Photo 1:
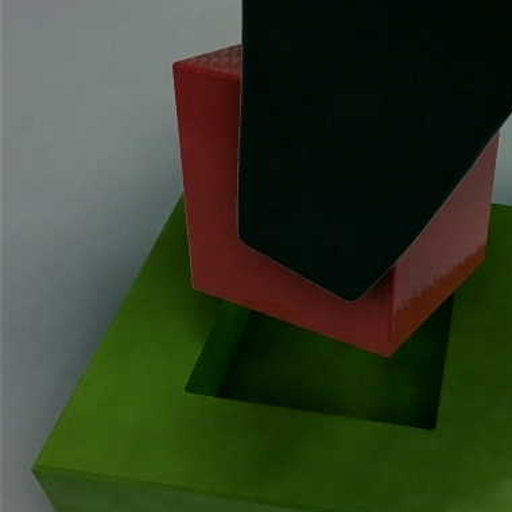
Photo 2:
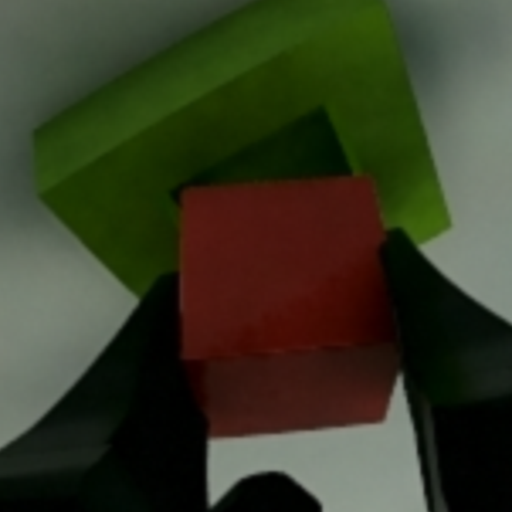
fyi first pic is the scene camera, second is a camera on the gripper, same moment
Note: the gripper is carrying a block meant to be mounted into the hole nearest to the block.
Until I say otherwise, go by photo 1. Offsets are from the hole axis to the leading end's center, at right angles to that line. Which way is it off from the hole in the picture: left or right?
Right
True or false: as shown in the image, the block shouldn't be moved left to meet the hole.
False
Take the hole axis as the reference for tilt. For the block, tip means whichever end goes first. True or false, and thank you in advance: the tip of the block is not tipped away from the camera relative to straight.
True
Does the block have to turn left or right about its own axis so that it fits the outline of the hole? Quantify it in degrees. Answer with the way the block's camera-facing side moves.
right, 20°
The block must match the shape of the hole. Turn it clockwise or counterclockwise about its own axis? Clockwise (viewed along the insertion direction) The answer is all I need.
counterclockwise
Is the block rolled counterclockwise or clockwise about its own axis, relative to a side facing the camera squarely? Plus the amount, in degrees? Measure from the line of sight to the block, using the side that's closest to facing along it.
clockwise, 31°
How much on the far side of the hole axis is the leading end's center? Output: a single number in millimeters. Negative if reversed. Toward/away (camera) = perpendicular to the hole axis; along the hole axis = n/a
2.3
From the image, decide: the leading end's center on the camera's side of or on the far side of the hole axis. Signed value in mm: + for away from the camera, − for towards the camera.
2.3
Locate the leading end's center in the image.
(347, 274)
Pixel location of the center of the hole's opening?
(334, 317)
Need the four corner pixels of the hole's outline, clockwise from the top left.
(254, 226), (460, 255), (434, 430), (183, 393)
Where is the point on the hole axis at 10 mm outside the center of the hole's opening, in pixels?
(333, 282)
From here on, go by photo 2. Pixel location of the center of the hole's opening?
(278, 210)
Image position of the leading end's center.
(278, 238)
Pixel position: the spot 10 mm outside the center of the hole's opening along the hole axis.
(292, 238)
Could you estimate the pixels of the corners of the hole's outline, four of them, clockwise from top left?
(152, 199), (331, 99), (382, 220), (236, 301)
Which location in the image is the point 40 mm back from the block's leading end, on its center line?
(296, 397)
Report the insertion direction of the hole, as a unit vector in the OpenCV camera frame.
[-0.40, -0.69, 0.61]
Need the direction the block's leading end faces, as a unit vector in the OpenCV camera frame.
[-0.15, -0.81, 0.57]
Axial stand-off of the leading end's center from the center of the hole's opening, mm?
9.7 mm
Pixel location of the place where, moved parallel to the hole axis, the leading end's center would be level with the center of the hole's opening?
(265, 211)
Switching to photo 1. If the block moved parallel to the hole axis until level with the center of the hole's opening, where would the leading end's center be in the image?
(347, 308)
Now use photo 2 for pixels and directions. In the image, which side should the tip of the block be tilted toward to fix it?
Left
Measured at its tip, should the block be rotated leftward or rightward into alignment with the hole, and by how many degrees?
Leftward, 16°
